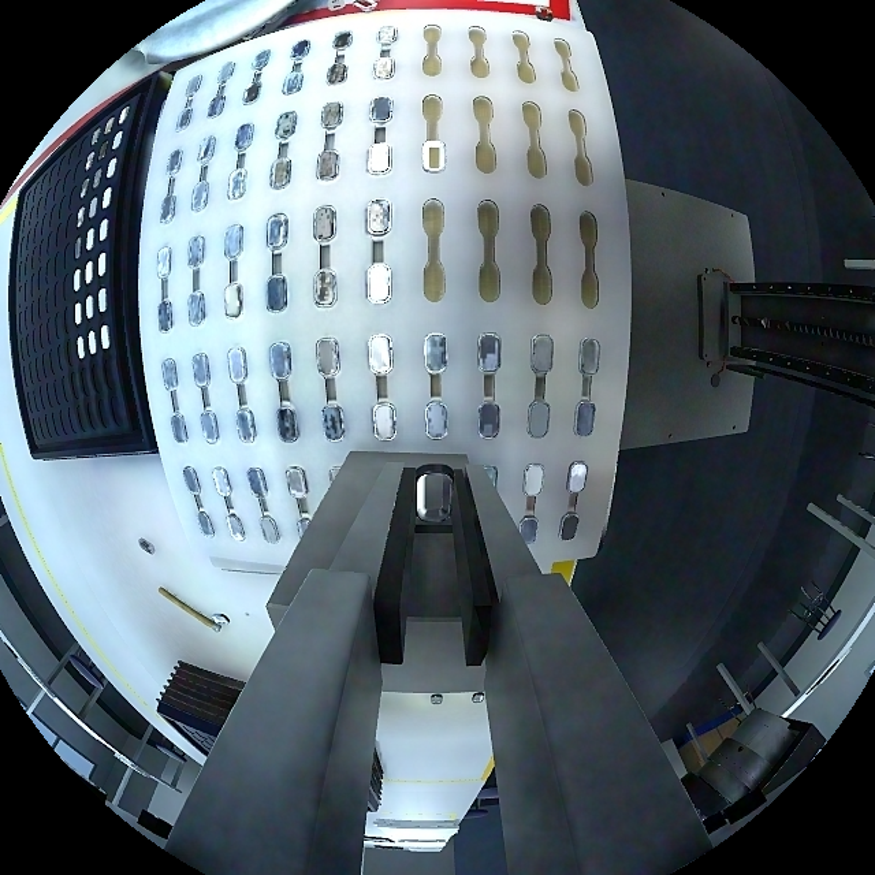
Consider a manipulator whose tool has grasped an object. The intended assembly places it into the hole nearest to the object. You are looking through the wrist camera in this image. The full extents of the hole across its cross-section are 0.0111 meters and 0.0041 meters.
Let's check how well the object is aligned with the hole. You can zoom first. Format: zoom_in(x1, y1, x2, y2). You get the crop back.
zoom_in(360, 450, 500, 590)
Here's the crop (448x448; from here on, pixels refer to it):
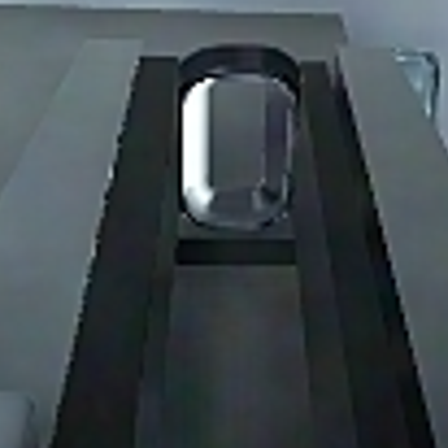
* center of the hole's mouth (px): (231, 251)
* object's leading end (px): (234, 223)
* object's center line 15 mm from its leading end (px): (239, 63)
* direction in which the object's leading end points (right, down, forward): [-0.03, 0.88, 0.48]
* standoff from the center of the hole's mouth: 4.1 mm
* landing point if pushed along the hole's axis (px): (232, 267)
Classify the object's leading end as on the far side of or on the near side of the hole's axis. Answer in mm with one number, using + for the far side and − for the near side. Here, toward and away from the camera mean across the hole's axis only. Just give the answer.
-2.2
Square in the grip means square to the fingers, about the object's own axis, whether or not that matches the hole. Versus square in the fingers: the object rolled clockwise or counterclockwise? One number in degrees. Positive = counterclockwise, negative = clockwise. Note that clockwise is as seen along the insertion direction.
3
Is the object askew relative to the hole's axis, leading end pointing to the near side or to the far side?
far side
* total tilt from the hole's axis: 11 degrees
